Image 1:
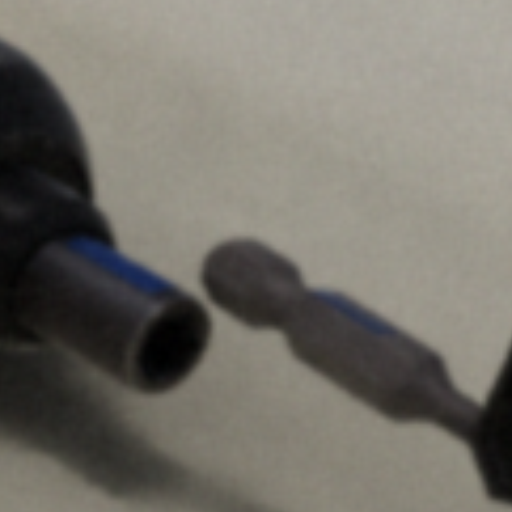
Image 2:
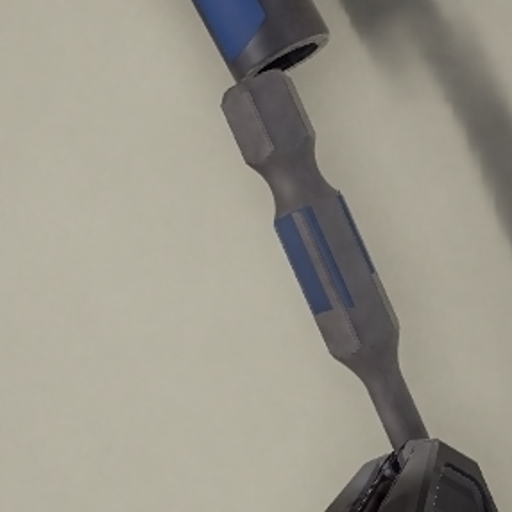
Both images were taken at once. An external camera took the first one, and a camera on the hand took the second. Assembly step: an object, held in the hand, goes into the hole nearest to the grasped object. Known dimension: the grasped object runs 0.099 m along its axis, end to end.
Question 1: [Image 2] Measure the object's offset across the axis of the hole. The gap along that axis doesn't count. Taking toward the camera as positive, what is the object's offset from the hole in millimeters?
8.5 mm
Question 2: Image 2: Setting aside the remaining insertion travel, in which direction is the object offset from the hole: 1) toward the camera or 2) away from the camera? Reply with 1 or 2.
1
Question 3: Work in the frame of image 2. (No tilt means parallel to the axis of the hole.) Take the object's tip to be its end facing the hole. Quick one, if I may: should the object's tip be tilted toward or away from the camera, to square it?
Away
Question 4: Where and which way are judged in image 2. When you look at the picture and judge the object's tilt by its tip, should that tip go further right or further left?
The tip should go further left.
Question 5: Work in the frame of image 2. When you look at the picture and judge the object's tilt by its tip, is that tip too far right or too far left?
The tip is too far right.
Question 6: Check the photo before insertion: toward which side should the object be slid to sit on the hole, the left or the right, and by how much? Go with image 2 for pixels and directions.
The right, 3.7 mm
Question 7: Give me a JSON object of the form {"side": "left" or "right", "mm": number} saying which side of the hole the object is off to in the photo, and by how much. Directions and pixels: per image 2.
{"side": "left", "mm": 3.7}
